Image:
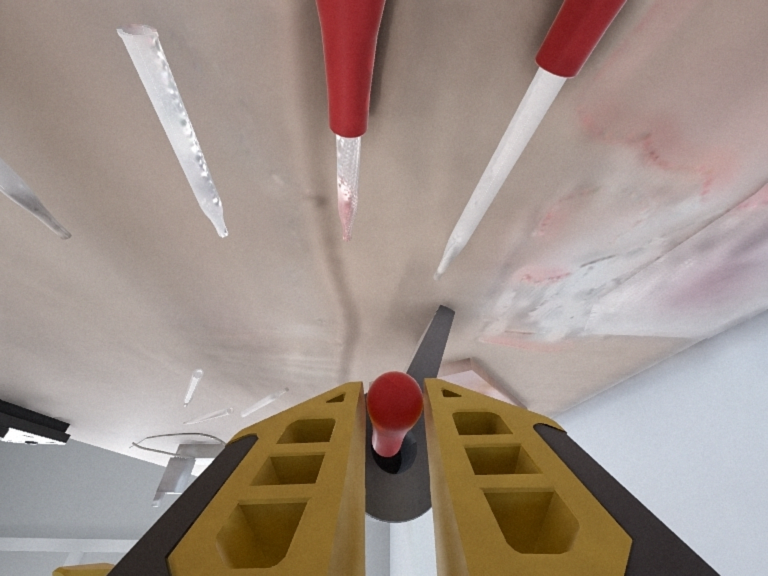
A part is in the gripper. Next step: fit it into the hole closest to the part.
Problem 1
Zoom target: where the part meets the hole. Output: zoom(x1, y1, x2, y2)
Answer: zoom(320, 360, 450, 490)
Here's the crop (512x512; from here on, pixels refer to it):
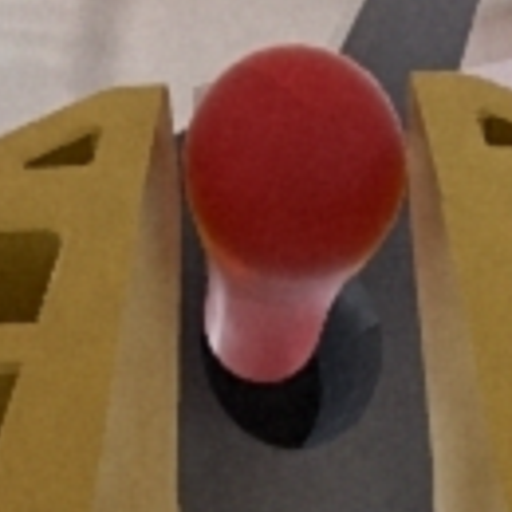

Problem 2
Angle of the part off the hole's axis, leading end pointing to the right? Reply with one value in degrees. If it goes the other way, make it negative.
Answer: 7

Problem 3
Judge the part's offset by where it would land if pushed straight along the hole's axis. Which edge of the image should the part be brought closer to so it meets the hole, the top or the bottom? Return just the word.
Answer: bottom

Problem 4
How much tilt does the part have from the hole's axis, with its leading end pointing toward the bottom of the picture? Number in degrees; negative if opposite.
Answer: 7

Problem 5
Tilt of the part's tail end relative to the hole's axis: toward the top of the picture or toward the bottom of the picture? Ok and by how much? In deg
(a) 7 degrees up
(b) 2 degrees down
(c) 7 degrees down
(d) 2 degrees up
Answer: a

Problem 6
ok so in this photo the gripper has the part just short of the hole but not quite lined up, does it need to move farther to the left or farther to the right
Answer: farther to the right

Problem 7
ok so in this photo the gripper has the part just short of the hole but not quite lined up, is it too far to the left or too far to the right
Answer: too far to the left

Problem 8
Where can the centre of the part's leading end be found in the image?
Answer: [262, 319]

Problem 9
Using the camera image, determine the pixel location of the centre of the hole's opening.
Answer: [292, 340]

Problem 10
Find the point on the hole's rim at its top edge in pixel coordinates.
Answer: [290, 240]

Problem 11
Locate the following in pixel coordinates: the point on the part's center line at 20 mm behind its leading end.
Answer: [280, 232]

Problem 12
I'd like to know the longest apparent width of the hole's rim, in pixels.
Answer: 211

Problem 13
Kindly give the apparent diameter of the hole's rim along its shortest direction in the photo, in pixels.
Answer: 181

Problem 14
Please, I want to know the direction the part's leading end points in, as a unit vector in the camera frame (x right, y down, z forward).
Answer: [-0.06, 0.71, 0.70]

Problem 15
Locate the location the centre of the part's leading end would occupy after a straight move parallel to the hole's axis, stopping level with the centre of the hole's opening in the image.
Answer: [252, 330]

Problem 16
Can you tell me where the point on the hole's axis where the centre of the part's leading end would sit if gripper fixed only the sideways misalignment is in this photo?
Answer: [304, 329]
